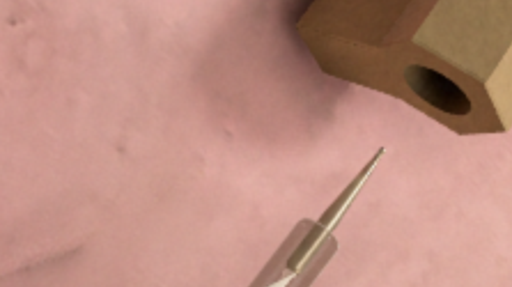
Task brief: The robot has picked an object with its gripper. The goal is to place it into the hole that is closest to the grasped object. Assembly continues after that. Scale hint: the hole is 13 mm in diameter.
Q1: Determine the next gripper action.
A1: Tilt the object's back end 3 degrees right and 5 degrees closer to the camera, pivoting on its leading end. Shift the object 3.8 mm farther from the camera. Then slide it straight in.
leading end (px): (384, 148)
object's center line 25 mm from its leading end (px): (290, 271)
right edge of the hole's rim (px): (469, 112)
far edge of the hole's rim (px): (427, 103)
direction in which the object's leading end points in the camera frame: [0.61, -0.77, 0.19]
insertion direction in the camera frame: [0.57, -0.77, 0.28]
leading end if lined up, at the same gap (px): (388, 161)
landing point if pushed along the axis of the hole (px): (433, 76)
